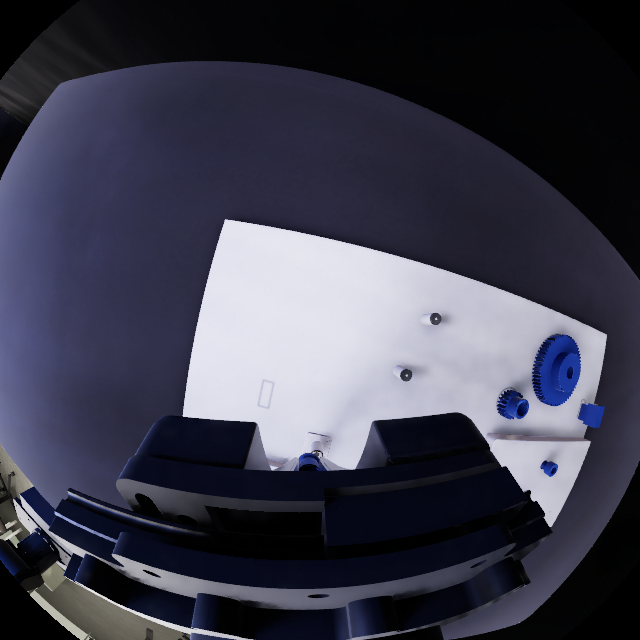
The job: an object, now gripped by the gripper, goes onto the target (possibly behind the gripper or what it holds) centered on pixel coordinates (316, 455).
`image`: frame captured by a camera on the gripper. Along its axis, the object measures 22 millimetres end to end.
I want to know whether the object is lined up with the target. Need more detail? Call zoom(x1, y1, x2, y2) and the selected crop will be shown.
zoom(260, 410, 360, 510)
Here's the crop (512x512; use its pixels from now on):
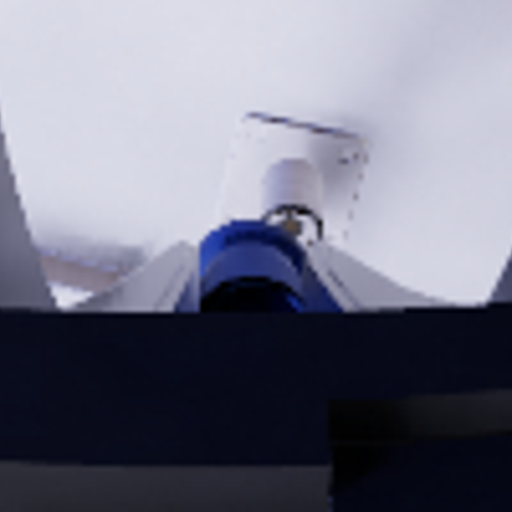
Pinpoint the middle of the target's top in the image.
(290, 235)
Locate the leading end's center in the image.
(250, 268)
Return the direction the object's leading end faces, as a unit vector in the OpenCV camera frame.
[-0.05, 0.04, 1.00]
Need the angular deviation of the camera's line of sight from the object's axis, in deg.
27
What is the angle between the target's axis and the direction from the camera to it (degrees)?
27
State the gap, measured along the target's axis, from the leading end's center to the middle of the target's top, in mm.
11.8
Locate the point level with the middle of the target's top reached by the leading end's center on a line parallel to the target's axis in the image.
(253, 224)
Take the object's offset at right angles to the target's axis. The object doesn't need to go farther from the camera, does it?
Yes, it does.
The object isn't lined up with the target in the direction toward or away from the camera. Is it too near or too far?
Too near
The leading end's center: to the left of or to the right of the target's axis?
Left
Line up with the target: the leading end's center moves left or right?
Right
